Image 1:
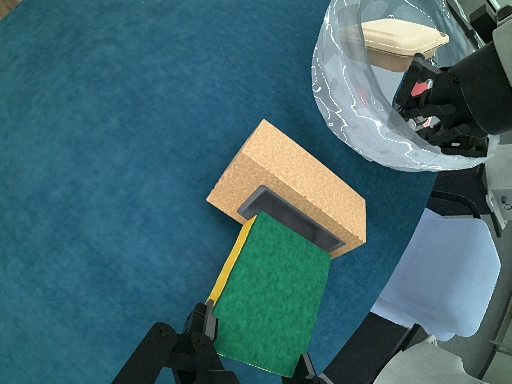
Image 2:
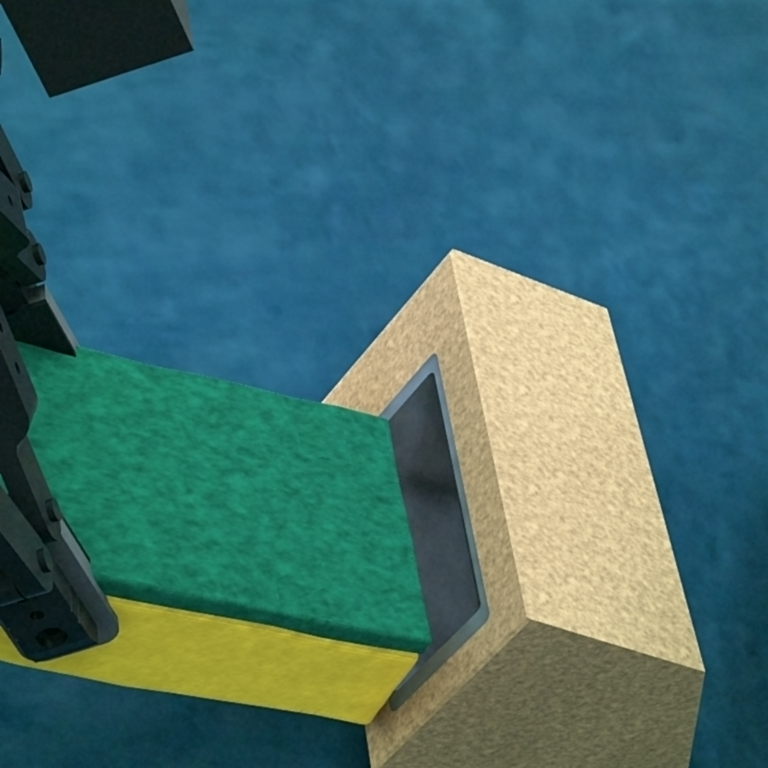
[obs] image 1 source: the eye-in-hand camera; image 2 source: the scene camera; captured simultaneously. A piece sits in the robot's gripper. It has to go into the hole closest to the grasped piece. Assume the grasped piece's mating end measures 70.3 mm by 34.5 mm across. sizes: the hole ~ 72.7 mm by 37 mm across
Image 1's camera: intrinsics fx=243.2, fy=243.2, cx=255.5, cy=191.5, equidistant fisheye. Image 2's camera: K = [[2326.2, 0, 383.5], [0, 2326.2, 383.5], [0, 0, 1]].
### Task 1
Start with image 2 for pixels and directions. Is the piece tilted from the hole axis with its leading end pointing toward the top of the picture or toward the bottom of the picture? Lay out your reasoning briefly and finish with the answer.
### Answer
Leading end at (382, 569)
50 mm back along its center line: (186, 529)
If it were straight, that would be at (197, 513)
The difference has a component of 18.8 px toward the bottom of the picture
At about 4.44 px/mm, that's 18.8 / 4.44 = 4.2 mm
Its rear end leans asin(4.2 / 50) = 5° that way, so its leading end points toward the top of the picture
Answer: Up
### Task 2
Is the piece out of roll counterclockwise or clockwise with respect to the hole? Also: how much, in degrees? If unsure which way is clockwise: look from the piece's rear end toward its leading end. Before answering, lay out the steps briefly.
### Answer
Across its leading end, its midline runs from (362, 461) to (404, 687)
Matched to the hole, that would run from (364, 459) to (402, 689)
So it's rolled about 1° counterclockwise
Answer: 1° counterclockwise
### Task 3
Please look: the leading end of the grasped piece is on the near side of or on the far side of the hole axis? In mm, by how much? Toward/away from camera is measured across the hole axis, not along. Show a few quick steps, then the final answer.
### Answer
Image 2: leading end at (382, 569), hole at (412, 529)
Image 1: leading end at (287, 239), hole at (290, 228)
Let g be the gap along the axis, d the offset away from image 2's camera, and s the offset downward in image 2
s ≈ 11.1 mm
In image 2 it looks 4.0 mm out along the axis: 0.87 g + 0.5 d - 0.01 s = 4.0
In image 1 it looks -0.2 mm across the axis (right is positive): -0.96 d + 0.28 s = -0.2
Solving: g = 2.7 mm, d = 3.4 mm
Answer: 3.4 mm to the far side
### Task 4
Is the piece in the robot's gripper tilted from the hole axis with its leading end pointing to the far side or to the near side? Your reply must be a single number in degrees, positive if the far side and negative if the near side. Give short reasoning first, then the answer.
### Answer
If it were straight, the piece would be seen about 60° from end-on
It's seen about 65° from end-on
Its rear end leans 65 - 60 = 5° to the far side, so its leading end points to the near side
Answer: -5
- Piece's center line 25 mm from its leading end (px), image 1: (277, 266)
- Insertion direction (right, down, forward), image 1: [0.30, -0.65, 0.70]
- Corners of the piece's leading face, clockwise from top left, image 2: (392, 416), (437, 642), (371, 730), (333, 505)
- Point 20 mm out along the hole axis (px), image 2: (341, 507)
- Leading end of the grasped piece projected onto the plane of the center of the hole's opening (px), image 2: (391, 572)
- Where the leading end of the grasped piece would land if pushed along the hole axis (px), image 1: (288, 237)
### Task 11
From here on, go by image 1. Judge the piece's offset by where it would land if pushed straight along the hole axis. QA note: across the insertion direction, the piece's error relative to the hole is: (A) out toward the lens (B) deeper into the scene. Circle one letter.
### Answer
B
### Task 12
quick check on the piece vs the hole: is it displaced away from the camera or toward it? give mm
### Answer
away from the camera, 11.6 mm
